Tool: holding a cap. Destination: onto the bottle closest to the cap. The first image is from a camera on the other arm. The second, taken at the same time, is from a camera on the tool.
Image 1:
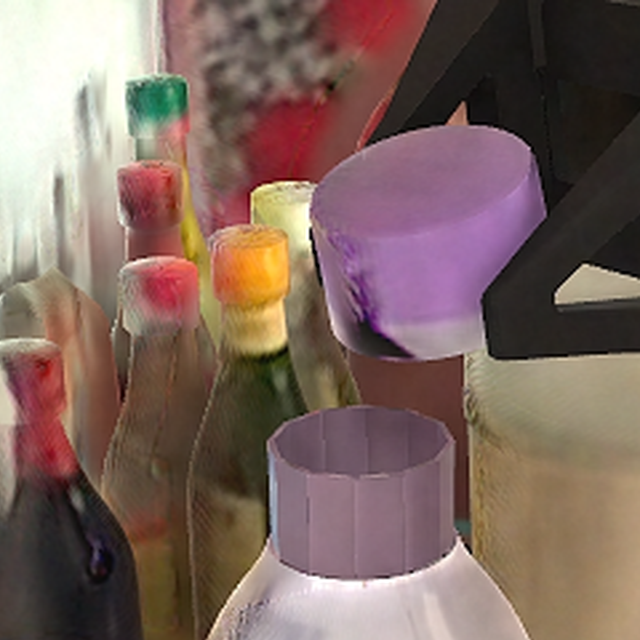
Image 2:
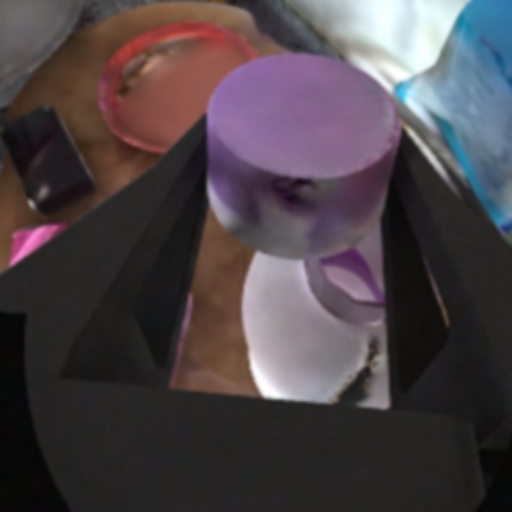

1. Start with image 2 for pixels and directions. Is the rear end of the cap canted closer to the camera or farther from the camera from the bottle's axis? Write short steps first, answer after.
If it were straight, the cap would be seen about 26° from end-on
It's seen about 41° from end-on
Its rear end leans 41 - 26 = 15° farther from the camera, so its lower end points closer to the camera
So: farther
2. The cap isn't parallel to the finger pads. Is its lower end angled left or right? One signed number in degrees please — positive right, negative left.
0
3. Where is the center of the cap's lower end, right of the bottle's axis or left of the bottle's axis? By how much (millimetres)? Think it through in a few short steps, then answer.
Lower end at (297, 181), bottle at (371, 242)
Gap along the axis ≈ 40.6 mm
Pushed straight on, it lands at (292, 232)
Its miss has a component of 79.4 px left
Scale that way ≈ 2.92 px/mm
Offset = 79.4 / 2.92 = 27.2 mm
So: left, 27.2 mm
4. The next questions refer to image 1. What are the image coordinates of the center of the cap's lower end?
(445, 298)
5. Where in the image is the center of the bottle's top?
(360, 440)
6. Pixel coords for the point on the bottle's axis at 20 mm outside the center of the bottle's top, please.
(359, 357)
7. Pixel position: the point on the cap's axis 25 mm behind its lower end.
(422, 190)
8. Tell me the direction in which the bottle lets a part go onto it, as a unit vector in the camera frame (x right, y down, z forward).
[0.04, 0.85, 0.53]
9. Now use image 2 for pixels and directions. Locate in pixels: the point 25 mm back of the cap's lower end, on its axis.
(304, 113)
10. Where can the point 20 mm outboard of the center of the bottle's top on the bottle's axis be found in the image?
(383, 221)
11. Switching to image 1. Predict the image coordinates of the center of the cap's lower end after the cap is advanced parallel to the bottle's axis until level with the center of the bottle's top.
(443, 476)
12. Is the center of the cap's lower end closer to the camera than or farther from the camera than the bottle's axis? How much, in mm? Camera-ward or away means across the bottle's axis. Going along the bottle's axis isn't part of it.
closer, 20.8 mm
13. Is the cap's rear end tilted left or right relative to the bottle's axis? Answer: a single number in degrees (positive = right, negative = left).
-11
